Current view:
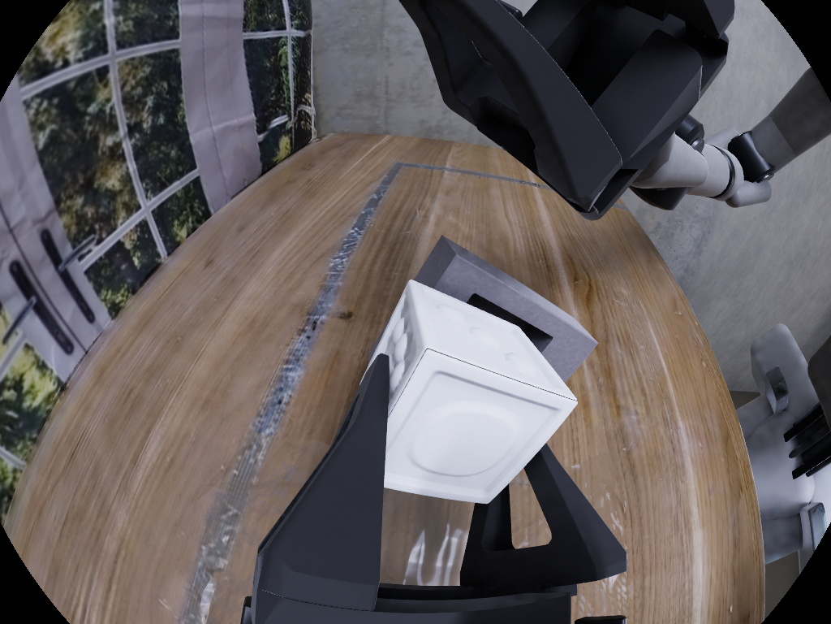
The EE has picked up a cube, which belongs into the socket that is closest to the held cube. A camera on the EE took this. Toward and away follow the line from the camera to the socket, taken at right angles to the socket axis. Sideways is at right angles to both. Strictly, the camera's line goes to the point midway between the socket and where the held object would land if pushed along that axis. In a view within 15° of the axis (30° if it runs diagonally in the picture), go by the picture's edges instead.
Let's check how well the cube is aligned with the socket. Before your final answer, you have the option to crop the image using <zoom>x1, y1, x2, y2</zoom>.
<zoom>220, 160, 620, 560</zoom>
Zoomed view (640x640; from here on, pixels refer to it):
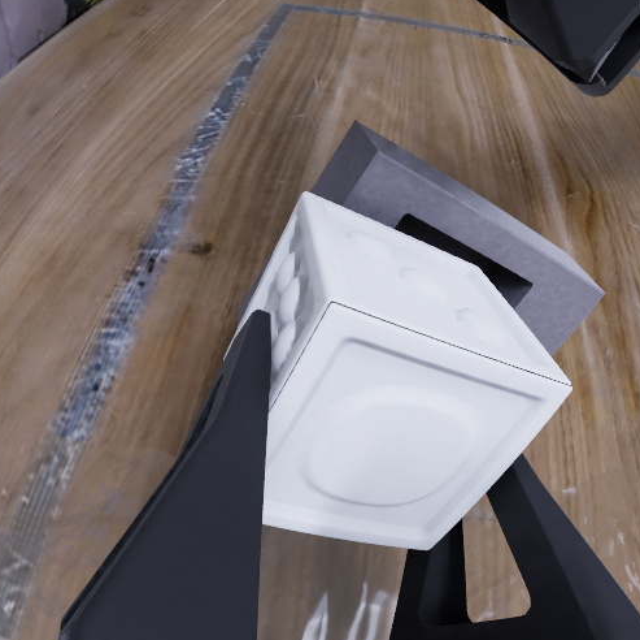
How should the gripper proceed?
Tilt the cube's tail end 6° further from the camera, pivoting on its leading end. Roll it 5° clockwise, as seen from its tail end. Shift the cube 19 mm to the right and 20 mm further from the camera. Then push it straight in.
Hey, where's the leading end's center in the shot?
(350,314)
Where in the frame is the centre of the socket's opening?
(423,320)
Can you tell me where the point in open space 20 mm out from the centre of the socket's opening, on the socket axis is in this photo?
(444,363)
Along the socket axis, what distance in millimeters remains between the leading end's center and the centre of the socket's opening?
9 mm
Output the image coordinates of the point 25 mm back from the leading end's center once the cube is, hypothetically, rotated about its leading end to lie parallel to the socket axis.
(370,378)
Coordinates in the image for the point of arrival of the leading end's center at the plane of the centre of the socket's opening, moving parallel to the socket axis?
(344,295)
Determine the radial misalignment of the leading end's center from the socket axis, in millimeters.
28 mm
